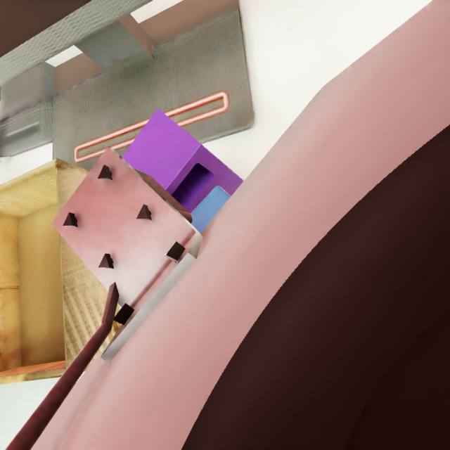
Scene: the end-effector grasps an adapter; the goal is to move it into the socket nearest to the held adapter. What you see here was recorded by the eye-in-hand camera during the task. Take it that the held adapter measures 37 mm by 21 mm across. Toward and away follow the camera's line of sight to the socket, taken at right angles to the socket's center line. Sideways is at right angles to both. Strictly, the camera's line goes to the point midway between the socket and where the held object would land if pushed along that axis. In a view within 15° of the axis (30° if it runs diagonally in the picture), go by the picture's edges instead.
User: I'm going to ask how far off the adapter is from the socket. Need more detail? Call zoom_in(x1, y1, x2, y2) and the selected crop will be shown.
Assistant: zoom_in(130, 130, 250, 250)
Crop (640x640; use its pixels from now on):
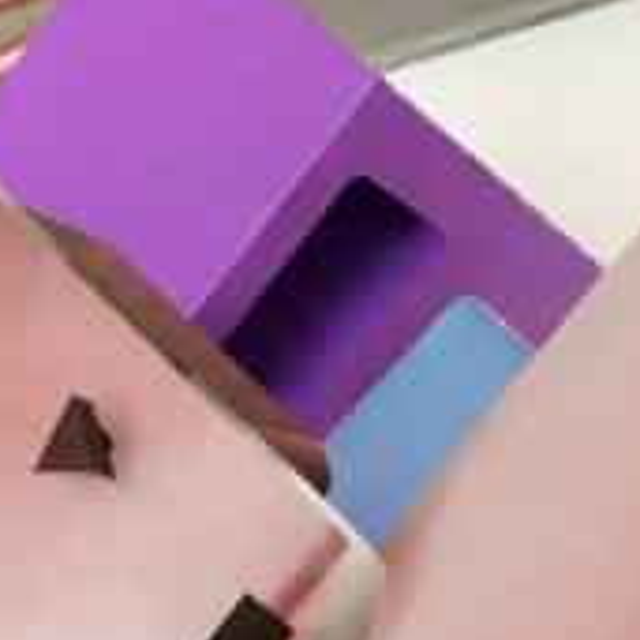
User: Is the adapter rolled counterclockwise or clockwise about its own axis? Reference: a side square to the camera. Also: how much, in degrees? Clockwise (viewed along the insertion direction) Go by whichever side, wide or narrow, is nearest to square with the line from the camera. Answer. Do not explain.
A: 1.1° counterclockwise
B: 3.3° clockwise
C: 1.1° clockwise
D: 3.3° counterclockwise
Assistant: D
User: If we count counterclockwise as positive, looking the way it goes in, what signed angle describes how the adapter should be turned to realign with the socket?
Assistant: 7.5°
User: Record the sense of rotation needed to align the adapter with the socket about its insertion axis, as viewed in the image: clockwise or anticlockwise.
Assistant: anticlockwise
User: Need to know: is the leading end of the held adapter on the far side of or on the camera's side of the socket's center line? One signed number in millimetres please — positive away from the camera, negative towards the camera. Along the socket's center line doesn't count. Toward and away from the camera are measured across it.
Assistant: -2
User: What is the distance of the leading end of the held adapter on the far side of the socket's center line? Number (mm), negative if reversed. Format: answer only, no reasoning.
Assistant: -2
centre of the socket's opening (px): [299, 340]
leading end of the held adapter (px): [371, 440]
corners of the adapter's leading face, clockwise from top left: [452, 284], [510, 350], [298, 579], [217, 539]
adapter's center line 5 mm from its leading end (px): [400, 468]
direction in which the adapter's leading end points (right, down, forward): [-0.67, -0.63, 0.40]
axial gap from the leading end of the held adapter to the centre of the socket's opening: 17 mm
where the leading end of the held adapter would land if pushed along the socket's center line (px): [277, 349]
